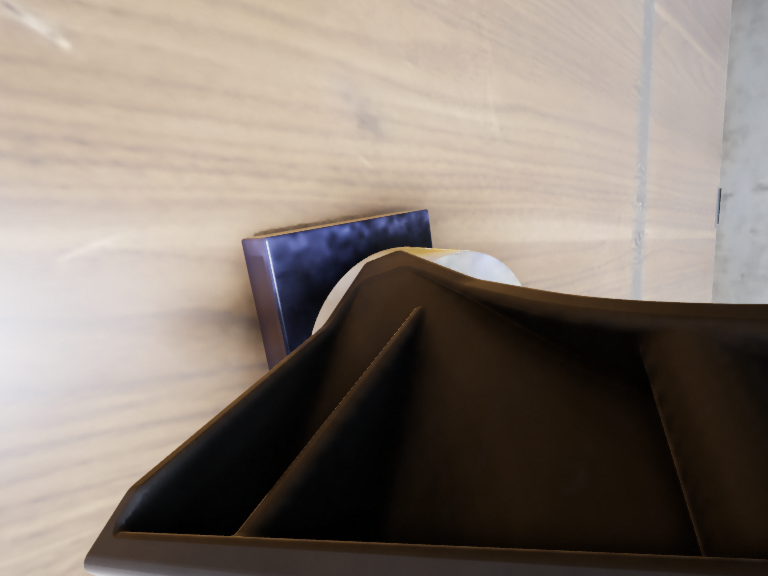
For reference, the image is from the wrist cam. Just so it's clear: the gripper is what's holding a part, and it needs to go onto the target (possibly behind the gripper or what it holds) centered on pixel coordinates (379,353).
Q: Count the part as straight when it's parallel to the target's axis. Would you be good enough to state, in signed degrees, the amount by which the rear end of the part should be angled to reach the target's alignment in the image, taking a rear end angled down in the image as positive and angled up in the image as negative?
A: -3°
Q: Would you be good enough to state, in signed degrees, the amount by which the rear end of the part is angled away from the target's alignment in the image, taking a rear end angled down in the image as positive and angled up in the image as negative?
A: +3°
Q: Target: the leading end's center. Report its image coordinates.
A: (399, 348)
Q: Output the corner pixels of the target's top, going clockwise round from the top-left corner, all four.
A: (262, 236), (429, 207), (455, 431), (321, 522)
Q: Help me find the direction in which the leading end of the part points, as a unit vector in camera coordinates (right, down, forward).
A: [-0.60, -0.12, 0.79]
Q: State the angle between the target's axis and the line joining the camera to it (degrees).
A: 40
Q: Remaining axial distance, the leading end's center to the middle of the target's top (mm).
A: 10 mm
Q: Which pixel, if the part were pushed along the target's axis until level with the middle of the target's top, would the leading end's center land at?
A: (380, 343)
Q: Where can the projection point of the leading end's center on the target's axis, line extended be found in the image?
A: (398, 360)
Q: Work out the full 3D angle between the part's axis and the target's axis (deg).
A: 3
